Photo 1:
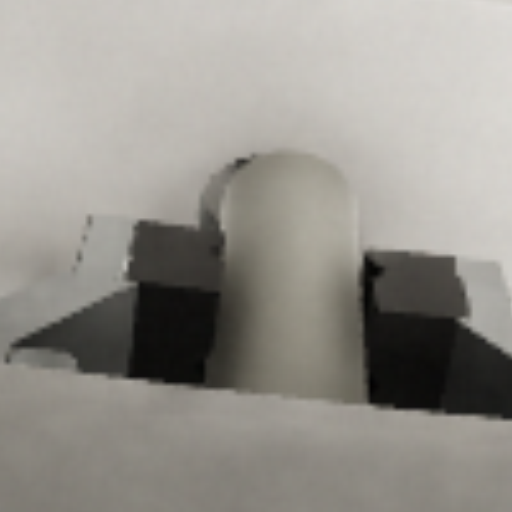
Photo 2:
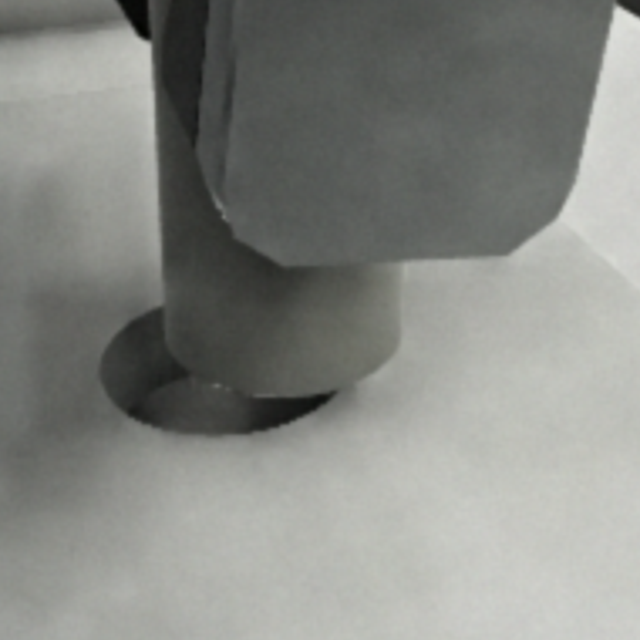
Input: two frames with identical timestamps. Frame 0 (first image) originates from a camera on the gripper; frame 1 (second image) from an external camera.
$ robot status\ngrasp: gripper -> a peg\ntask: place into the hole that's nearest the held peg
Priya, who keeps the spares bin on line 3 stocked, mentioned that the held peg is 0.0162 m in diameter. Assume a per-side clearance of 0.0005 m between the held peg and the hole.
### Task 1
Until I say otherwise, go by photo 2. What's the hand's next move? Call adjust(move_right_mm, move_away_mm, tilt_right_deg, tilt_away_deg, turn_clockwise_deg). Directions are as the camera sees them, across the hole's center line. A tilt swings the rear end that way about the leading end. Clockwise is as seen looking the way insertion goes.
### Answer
adjust(-4.0, 1.4, -1, 1, 0)
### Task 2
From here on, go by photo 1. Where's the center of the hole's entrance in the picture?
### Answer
(267, 216)
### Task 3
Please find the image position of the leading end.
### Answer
(289, 206)
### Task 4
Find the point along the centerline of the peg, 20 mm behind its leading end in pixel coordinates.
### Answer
(287, 302)
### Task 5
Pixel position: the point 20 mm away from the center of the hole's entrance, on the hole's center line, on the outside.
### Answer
(260, 313)
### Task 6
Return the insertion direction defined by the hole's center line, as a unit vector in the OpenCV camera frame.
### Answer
[0.04, -0.50, 0.87]
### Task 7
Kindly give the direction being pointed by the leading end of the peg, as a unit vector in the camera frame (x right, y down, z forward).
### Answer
[0.02, -0.48, 0.87]
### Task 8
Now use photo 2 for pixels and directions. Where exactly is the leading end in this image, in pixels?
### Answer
(284, 330)
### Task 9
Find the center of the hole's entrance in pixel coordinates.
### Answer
(227, 355)
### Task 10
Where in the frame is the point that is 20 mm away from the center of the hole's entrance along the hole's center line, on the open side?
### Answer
(214, 88)
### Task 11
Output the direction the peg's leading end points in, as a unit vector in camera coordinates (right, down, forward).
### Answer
[-0.02, 0.93, 0.38]
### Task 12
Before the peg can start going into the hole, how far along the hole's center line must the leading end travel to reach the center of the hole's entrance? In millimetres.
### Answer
2.7 mm
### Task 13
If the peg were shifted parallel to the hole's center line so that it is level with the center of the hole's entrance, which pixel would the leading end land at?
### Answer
(285, 363)
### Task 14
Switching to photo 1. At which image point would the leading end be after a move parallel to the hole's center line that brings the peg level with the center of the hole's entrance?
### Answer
(290, 194)
